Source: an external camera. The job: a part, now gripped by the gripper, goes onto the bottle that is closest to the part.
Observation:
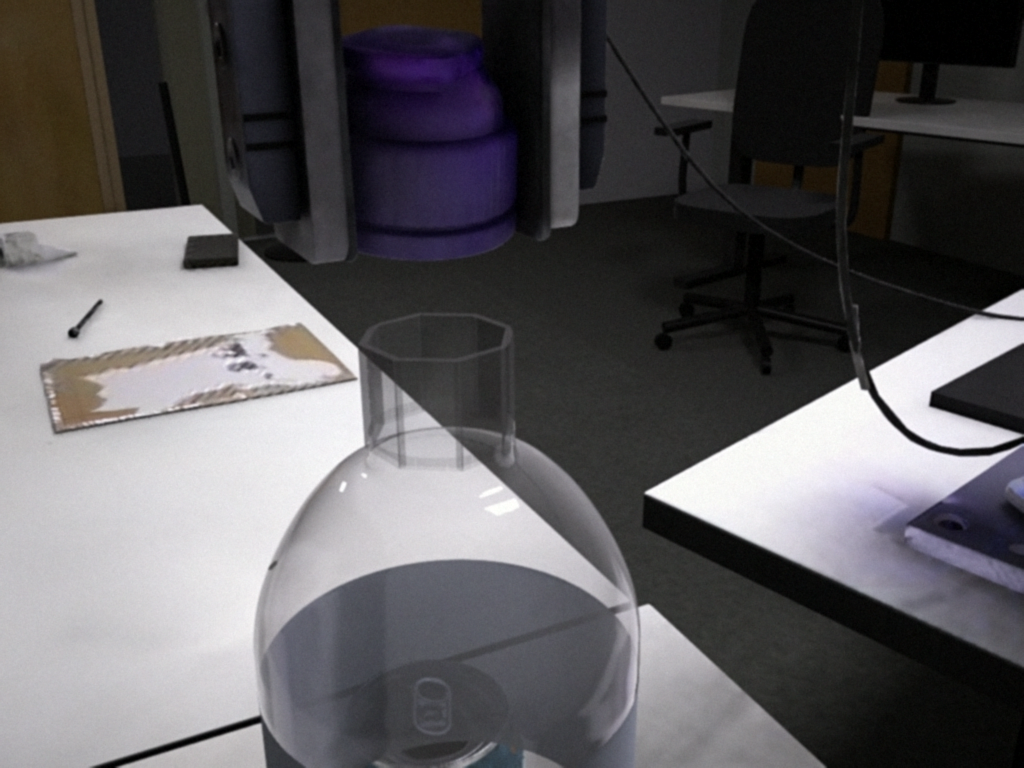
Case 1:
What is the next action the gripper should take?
Swing the part's top 3 degrees left and 8 degrees away from the camera, pivoting on its lower end. Move the part 2.8 mm right and 1.5 mm away from the camera. Then slide it straight on.
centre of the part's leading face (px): [415, 223]
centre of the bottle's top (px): [436, 335]
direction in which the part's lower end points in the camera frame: [-0.05, 0.87, 0.49]
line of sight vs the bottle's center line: 71 degrees
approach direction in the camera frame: [0.01, 0.93, 0.37]
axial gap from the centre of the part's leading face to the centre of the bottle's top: 19.5 mm
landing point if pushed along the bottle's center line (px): [420, 338]
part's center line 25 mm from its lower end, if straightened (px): [408, 59]
